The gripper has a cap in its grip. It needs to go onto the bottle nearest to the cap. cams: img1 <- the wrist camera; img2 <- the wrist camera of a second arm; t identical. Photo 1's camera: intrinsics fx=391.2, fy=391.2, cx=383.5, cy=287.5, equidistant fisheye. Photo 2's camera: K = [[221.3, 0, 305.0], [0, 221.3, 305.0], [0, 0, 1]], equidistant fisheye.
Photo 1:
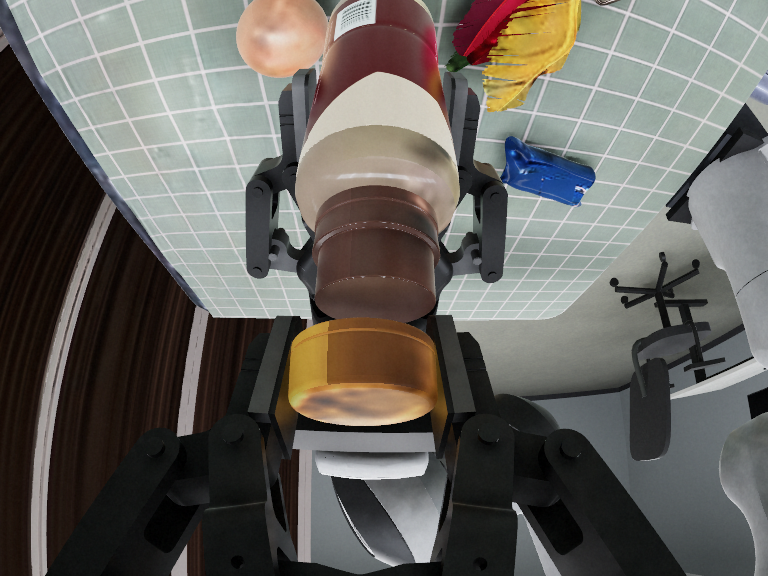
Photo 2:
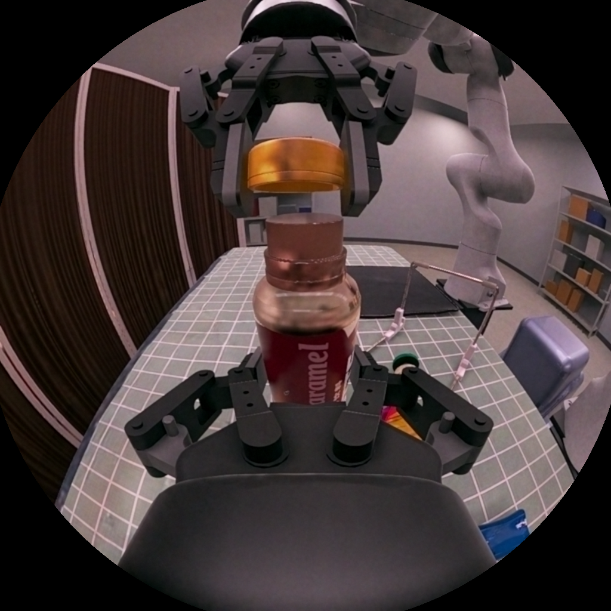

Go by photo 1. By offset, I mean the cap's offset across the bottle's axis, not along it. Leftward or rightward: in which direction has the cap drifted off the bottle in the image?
Leftward

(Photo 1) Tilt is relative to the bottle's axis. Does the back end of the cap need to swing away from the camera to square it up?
Yes

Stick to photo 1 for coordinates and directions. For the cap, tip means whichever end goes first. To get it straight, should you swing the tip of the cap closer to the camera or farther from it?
closer

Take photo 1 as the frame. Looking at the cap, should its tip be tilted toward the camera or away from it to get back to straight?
toward

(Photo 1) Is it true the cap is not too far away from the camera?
No

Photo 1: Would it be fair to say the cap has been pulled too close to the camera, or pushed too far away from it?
pushed
